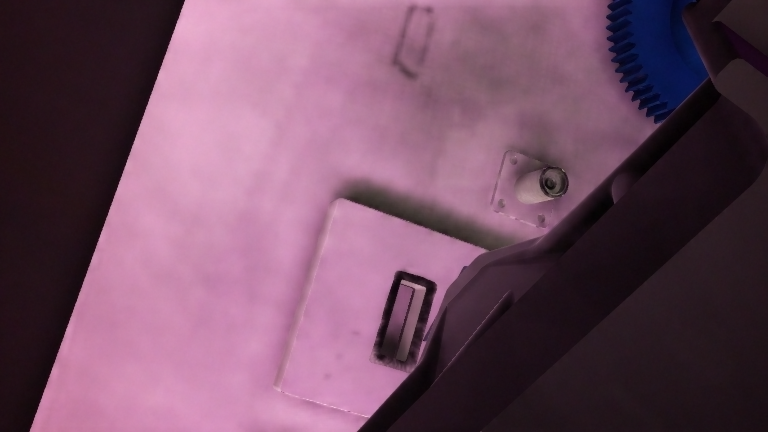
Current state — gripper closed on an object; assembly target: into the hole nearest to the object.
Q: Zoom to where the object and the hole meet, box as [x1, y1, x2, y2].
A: [320, 220, 520, 420]
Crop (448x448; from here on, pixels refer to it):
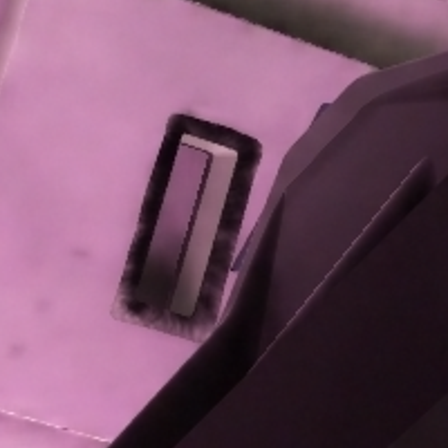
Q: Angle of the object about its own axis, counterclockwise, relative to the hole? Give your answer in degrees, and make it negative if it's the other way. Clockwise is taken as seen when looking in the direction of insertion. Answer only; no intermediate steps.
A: -13.1
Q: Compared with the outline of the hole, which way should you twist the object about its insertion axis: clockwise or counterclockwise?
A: Twist it counterclockwise.
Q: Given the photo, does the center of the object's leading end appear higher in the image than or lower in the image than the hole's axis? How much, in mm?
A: Higher, 2.7 mm
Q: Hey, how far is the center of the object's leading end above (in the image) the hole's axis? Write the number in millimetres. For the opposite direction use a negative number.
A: 2.7
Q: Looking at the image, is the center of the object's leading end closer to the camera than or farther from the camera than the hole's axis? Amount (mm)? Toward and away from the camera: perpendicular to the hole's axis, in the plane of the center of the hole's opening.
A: Closer, 0.2 mm
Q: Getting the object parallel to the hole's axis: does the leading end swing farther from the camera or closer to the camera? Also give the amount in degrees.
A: Closer, 2.5°
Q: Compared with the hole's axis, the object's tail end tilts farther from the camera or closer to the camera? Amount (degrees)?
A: Closer, 2.5°
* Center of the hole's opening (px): [188, 224]
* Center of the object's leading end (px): [303, 202]
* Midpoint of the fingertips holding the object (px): [378, 146]
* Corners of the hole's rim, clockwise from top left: [182, 131], [242, 151], [194, 319], [133, 300]
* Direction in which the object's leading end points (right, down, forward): [-0.27, 0.07, 0.96]
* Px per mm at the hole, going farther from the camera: 8.5
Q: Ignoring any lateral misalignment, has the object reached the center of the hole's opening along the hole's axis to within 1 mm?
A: No
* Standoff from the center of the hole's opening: 33.2 mm
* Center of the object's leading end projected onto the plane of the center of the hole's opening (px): [187, 200]
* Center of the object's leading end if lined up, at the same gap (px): [304, 230]
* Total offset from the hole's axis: 2.7 mm
